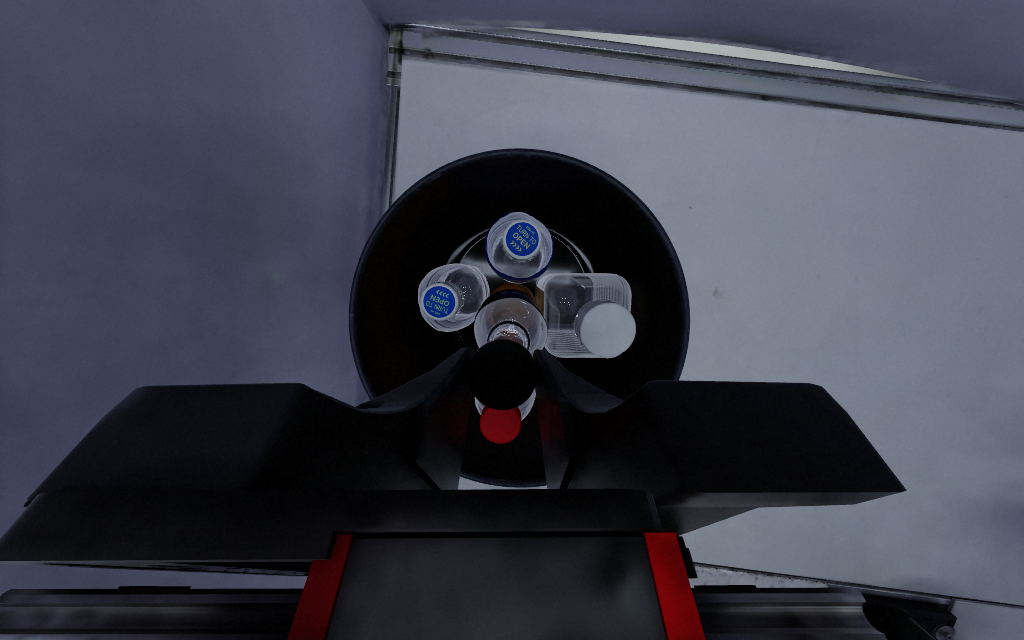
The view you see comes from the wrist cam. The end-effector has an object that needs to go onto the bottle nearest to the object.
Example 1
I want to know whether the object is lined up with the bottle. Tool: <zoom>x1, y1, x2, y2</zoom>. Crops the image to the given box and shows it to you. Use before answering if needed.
<zoom>410, 260, 580, 430</zoom>
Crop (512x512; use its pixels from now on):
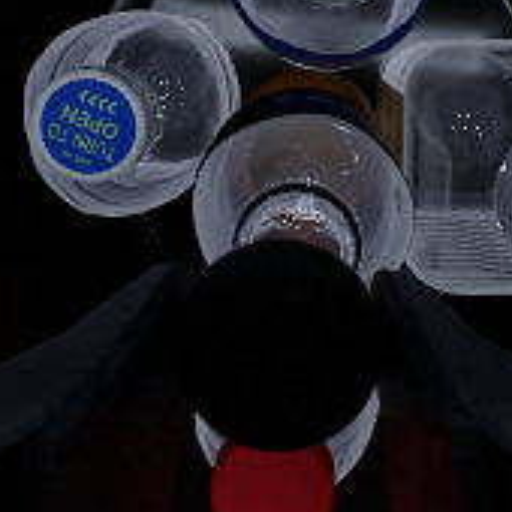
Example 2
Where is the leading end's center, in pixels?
(280, 337)
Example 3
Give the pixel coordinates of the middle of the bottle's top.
(294, 259)
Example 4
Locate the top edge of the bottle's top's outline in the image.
(294, 205)
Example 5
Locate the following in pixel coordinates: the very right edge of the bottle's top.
(349, 259)
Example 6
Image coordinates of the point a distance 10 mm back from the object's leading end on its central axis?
(278, 345)
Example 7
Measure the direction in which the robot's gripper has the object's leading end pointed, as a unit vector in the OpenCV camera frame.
[0.00, 0.06, 1.00]
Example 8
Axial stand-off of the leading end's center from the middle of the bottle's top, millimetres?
Hard to tell from nearly end-on: roughly 65 to 87 mm. A side view would help.
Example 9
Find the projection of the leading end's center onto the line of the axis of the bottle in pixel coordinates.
(275, 365)
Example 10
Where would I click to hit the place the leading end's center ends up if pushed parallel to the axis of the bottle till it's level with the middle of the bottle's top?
(298, 240)
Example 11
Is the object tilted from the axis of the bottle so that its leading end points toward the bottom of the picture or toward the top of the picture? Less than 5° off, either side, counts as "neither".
down
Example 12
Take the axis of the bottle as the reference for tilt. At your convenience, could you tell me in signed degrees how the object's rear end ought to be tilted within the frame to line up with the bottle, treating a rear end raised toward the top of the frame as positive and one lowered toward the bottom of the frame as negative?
-11.7°
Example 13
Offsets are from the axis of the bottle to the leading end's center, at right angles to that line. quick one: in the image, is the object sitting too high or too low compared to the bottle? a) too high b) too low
a
